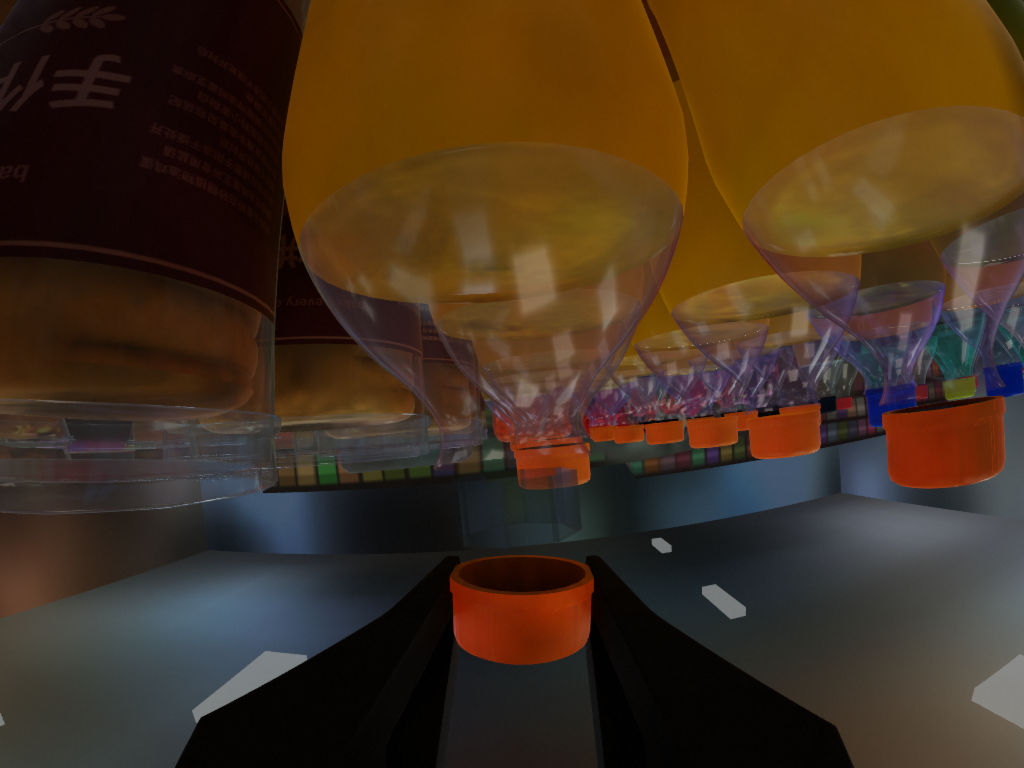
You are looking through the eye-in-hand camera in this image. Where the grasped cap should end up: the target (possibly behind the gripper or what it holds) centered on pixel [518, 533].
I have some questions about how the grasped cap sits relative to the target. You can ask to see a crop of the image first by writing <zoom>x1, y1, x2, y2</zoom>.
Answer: <zoom>430, 440, 650, 660</zoom>
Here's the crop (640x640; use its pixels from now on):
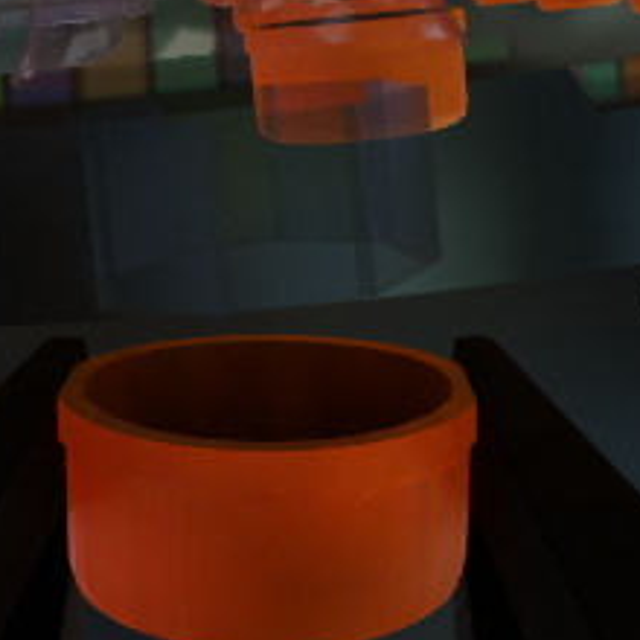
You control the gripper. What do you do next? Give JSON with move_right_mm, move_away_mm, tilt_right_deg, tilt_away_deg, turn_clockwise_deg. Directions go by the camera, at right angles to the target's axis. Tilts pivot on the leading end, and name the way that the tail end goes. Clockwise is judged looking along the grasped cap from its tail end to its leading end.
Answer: {"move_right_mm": 0.1, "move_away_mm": -2.5, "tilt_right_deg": 5, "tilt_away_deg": 1, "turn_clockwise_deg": 0}
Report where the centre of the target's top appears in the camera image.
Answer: (258,273)
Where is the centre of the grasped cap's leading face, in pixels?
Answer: (267,384)
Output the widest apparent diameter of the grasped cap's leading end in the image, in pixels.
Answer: 424 px
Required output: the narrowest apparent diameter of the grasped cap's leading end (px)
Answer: 116 px
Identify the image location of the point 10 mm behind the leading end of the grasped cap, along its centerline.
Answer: (267,506)
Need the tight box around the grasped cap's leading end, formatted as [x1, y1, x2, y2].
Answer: [56, 334, 479, 451]
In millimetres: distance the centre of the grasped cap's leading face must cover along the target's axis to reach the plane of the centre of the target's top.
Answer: 9 mm
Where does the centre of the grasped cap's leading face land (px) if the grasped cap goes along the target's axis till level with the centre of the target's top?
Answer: (256,266)
